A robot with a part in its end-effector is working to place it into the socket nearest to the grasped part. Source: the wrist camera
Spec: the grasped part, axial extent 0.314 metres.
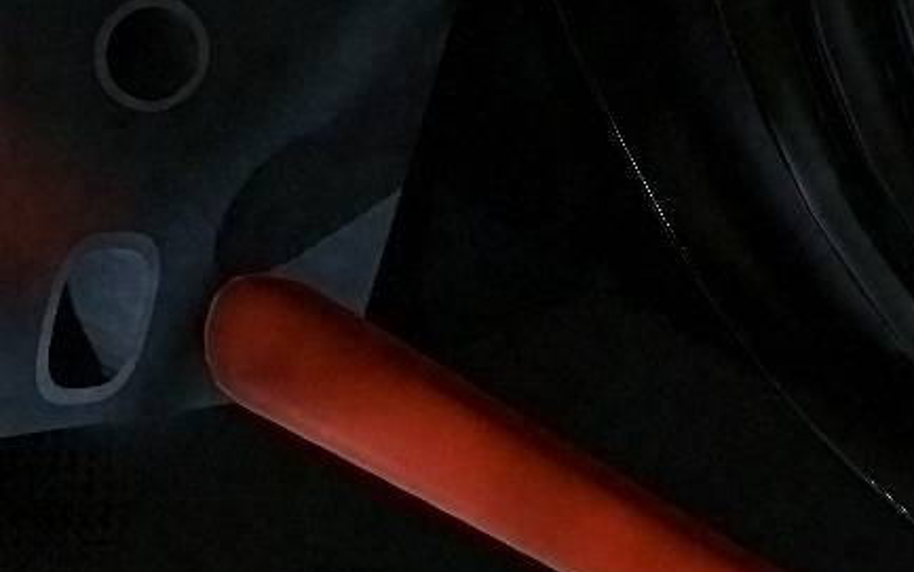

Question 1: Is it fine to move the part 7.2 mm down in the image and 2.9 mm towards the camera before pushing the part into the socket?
Yes. It's already straight, so go ahead.
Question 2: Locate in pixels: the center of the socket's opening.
[99, 320]
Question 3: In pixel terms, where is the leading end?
[223, 316]
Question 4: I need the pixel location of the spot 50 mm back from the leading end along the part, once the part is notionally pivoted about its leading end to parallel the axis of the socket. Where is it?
[649, 551]
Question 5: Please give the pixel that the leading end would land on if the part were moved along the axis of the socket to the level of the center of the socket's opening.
[159, 280]
